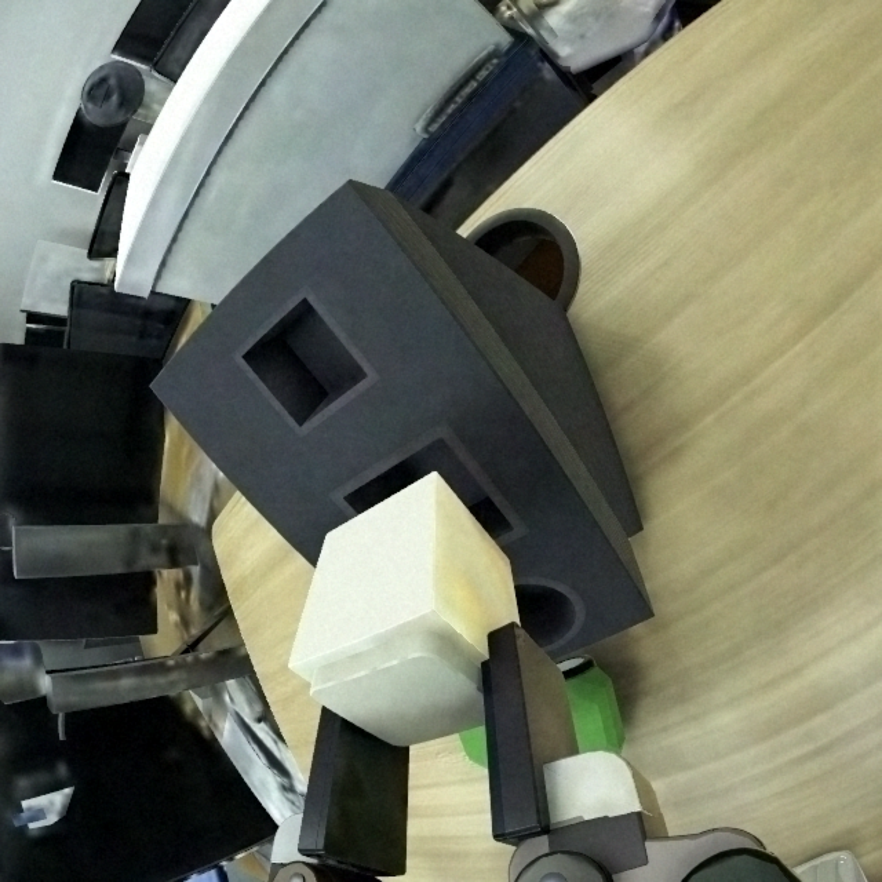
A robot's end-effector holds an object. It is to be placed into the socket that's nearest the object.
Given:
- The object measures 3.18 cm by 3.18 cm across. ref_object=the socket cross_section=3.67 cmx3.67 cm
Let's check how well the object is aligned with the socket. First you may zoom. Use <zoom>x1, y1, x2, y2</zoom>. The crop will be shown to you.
<zoom>150, 330, 670, 850</zoom>
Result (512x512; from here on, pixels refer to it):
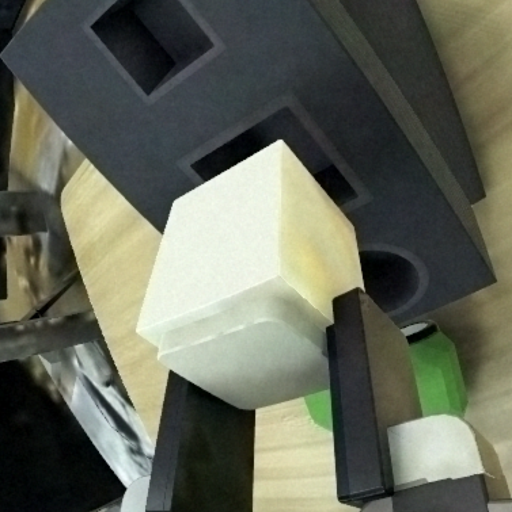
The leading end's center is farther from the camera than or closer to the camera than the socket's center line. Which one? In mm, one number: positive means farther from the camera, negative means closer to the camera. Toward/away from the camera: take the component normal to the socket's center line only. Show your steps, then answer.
Leading end at (265, 215), socket at (274, 181)
Gap along the axis ≈ 24.7 mm
Pushed straight in, it lands at (277, 159)
Its miss has a component of 22.3 px closer to the camera
Scale that way ≈ 2.78 px/mm
Offset = 22.3 / 2.78 = 8.0 mm
So: -8.0
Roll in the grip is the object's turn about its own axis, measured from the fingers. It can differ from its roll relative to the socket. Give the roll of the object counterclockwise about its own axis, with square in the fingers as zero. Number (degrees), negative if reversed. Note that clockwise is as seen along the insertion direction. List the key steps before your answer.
Across its leading end, its midline runs from (215, 240) to (320, 185)
Square in the fingers, that would run from (214, 240) to (321, 186)
So it's rolled about 0°
So: 0
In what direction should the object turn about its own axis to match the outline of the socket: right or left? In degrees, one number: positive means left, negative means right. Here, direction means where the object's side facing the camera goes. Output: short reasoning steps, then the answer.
Across its leading end, its midline runs from (215, 240) to (320, 185)
Matched to the socket, that would run from (216, 241) to (319, 184)
So it's rolled about 2° right
So: 2
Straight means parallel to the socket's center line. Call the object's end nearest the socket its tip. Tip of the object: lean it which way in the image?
Right
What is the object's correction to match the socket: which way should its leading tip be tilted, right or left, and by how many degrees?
Right, 6 degrees
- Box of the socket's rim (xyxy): [189, 105, 359, 242]
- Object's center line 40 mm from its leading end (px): (257, 359)
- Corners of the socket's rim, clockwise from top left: (189, 165), (286, 105), (359, 196), (263, 242)
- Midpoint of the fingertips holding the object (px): (288, 346)
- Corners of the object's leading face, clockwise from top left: (173, 200), (281, 137), (354, 226), (252, 274)
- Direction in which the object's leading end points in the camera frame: [0.00, -0.47, 0.88]
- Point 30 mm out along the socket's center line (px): (258, 253)
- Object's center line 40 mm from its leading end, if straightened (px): (234, 355)
